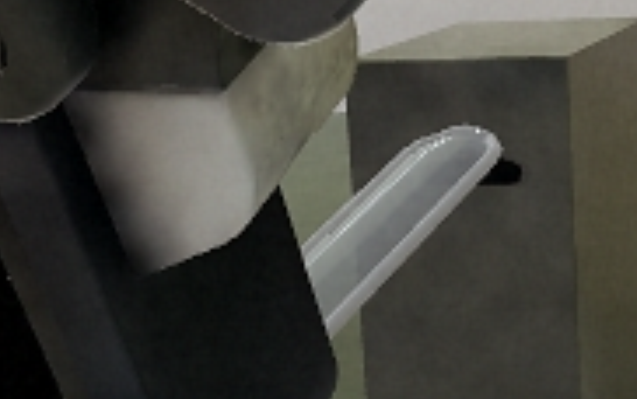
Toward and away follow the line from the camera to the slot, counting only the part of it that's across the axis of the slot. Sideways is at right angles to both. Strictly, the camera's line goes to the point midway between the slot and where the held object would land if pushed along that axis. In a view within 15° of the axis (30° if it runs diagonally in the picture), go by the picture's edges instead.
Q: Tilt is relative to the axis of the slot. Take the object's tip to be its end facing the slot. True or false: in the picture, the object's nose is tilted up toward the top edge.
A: True

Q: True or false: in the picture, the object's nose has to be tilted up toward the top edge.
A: False

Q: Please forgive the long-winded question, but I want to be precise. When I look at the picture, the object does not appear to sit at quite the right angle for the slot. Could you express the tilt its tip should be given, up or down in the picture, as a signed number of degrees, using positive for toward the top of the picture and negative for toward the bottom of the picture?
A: -10°

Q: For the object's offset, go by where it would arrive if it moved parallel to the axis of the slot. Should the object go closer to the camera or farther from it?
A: Farther

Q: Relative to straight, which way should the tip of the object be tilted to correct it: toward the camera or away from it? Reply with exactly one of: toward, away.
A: away

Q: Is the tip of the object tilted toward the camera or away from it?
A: toward

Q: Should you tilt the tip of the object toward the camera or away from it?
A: away

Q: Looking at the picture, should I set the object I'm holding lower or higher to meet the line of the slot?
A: lower

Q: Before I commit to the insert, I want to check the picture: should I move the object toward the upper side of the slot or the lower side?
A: Move it toward the lower side in the picture.

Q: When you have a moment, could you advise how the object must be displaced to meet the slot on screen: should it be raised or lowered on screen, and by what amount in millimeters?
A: Lowered, 3.6 mm
